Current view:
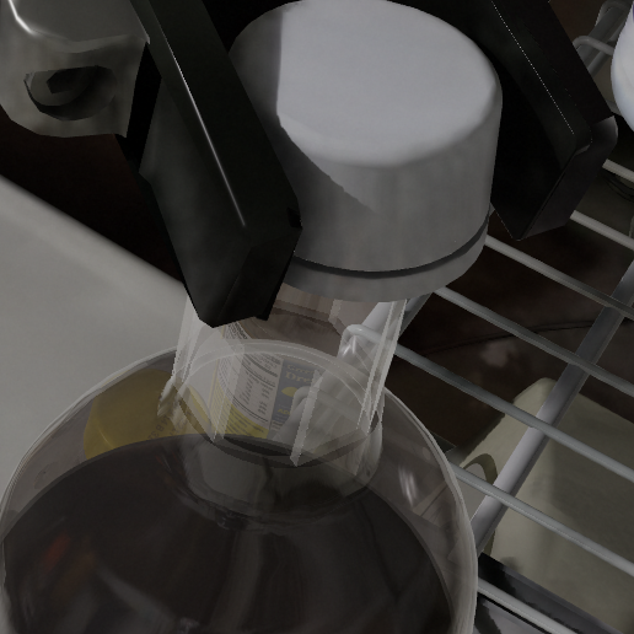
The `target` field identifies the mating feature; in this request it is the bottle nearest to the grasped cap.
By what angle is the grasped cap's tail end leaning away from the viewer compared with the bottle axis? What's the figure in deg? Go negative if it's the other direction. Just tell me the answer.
5.0

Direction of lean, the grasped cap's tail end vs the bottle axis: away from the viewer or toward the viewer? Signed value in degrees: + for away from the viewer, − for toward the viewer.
5.0

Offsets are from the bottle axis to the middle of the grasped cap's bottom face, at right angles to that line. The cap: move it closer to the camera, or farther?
Closer

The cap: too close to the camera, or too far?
Too far

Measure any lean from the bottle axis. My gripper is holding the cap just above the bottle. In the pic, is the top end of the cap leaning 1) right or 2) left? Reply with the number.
2

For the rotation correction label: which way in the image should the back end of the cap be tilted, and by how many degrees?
Right, 5.4°
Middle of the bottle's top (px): (301, 285)
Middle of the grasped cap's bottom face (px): (350, 210)
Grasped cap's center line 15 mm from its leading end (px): (364, 106)
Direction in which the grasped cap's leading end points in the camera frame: [-0.10, 0.80, 0.59]
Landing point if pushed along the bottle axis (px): (335, 267)
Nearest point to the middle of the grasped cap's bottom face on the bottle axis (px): (315, 227)
